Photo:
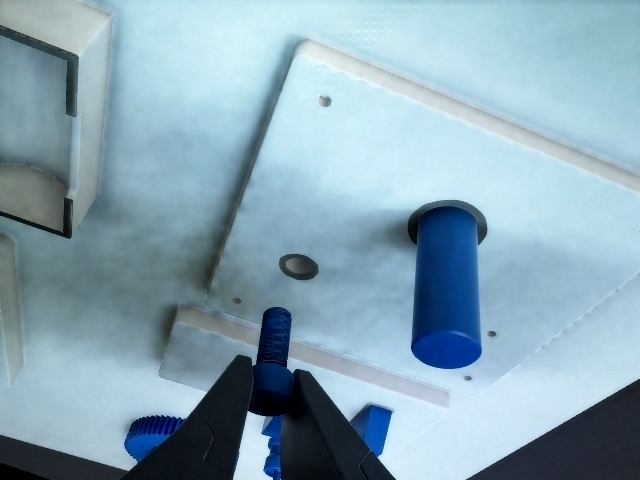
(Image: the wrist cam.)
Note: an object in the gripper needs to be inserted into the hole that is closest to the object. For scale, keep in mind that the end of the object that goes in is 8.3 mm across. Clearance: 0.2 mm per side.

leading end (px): (277, 316)
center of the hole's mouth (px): (298, 267)
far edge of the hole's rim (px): (296, 275)
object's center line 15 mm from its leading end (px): (272, 360)
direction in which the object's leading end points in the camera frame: [0.05, -0.68, 0.73]
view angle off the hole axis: 51°
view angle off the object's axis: 51°
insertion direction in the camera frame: [0.15, -0.73, 0.67]
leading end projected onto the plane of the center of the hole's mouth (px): (292, 257)
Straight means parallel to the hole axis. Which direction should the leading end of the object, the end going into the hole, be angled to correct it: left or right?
right
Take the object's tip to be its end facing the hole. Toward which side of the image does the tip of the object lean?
Left
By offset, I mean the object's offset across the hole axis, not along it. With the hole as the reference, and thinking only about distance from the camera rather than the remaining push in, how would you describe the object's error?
Closer to the camera than the target
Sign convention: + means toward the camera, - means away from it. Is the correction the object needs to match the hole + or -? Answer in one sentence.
The correction is -.
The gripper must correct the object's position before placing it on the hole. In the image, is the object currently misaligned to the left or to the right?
To the left
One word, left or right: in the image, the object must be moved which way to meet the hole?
right
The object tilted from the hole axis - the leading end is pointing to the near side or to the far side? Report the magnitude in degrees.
5° to the far side
